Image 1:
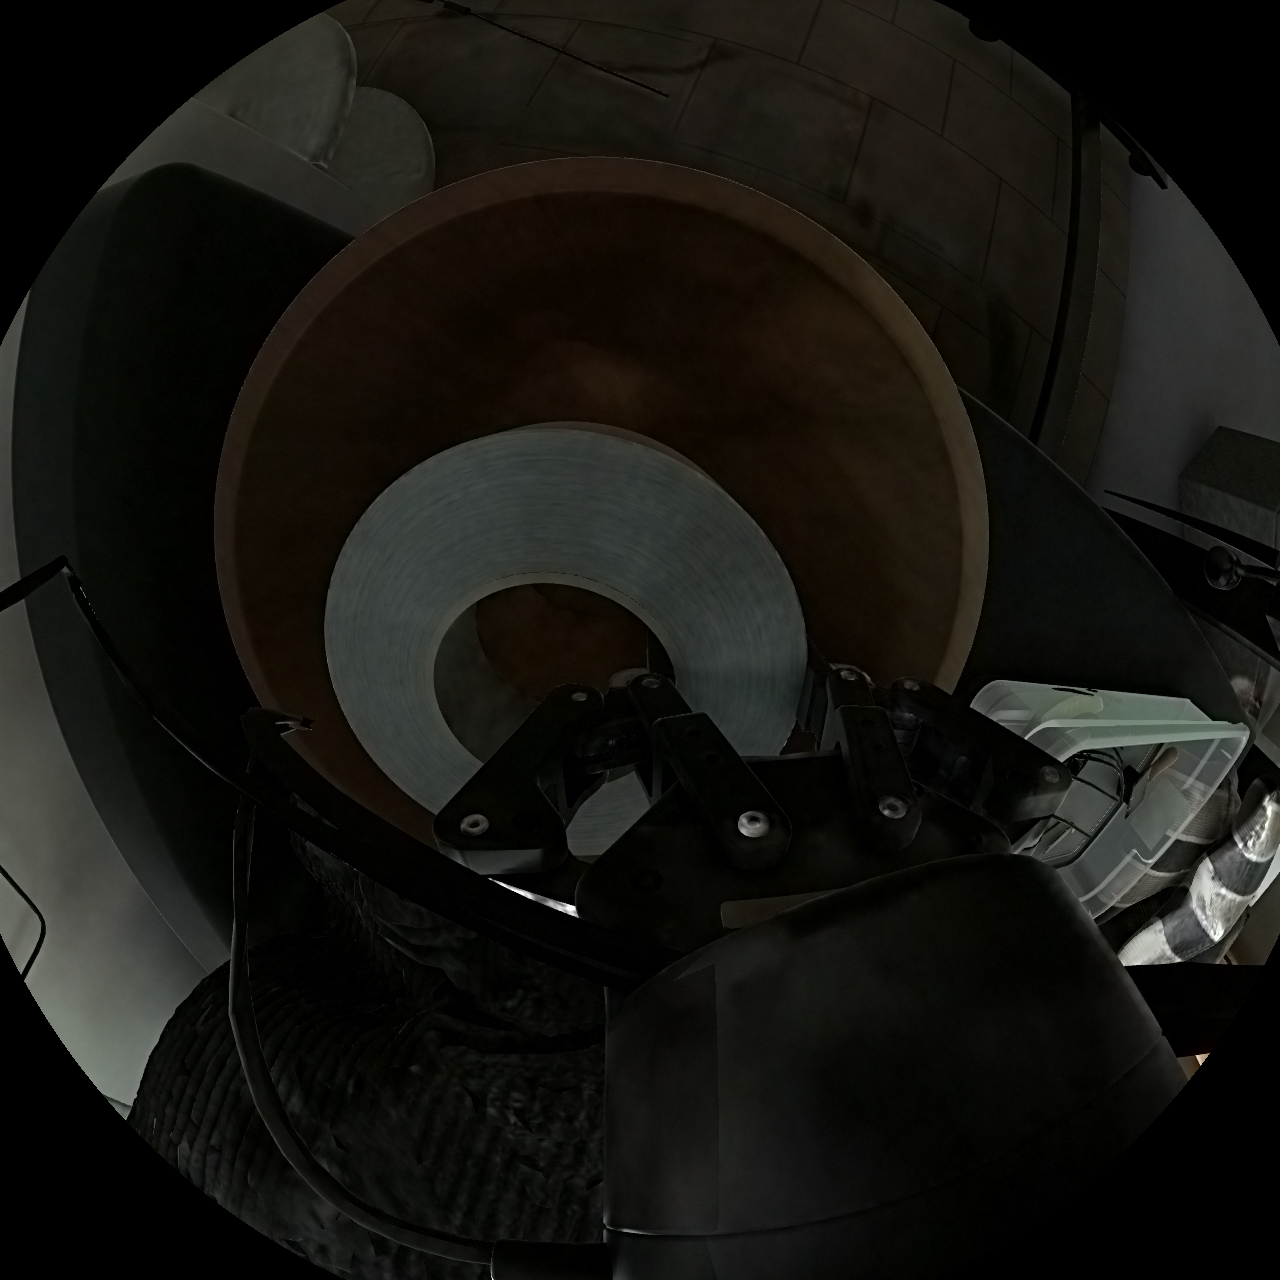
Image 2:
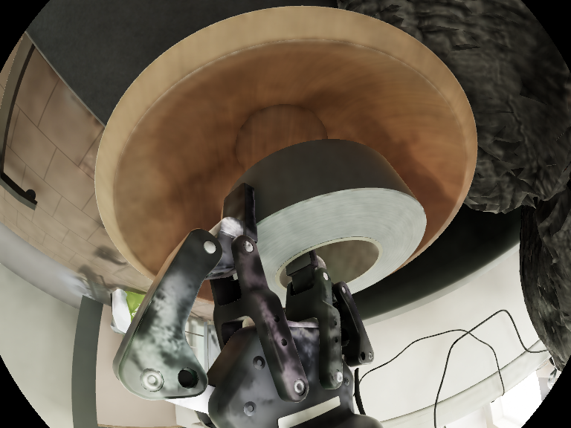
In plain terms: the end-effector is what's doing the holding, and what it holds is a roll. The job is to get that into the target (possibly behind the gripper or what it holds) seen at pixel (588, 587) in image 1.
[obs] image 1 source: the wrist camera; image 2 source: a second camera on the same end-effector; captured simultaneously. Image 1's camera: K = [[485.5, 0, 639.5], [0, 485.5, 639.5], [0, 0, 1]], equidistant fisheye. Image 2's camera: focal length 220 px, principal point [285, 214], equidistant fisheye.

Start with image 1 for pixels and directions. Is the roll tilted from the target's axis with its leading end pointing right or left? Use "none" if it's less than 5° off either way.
none

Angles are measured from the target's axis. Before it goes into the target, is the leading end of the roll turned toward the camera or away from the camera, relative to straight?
toward

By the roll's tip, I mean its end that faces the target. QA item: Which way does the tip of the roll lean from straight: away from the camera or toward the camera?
The tip leans 2° toward the camera.

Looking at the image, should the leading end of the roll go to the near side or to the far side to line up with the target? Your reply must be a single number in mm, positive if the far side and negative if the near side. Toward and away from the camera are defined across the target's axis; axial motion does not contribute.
-12

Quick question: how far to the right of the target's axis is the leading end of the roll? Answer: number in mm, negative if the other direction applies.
-3

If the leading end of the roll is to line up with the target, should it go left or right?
right
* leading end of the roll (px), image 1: [569, 628]
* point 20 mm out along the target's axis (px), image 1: [583, 605]
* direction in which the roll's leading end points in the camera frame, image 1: [-0.02, -0.47, 0.88]
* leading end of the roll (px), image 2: [315, 220]
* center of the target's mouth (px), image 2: [297, 208]
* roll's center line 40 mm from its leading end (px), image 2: [327, 261]
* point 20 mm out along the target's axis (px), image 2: [301, 226]
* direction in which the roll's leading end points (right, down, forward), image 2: [-0.16, -0.73, 0.66]
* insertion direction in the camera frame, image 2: [-0.14, -0.75, 0.64]
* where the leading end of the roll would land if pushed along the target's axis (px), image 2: [310, 205]
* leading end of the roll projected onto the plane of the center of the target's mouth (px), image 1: [574, 610]

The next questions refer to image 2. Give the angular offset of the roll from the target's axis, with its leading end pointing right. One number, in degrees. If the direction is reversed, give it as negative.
-1
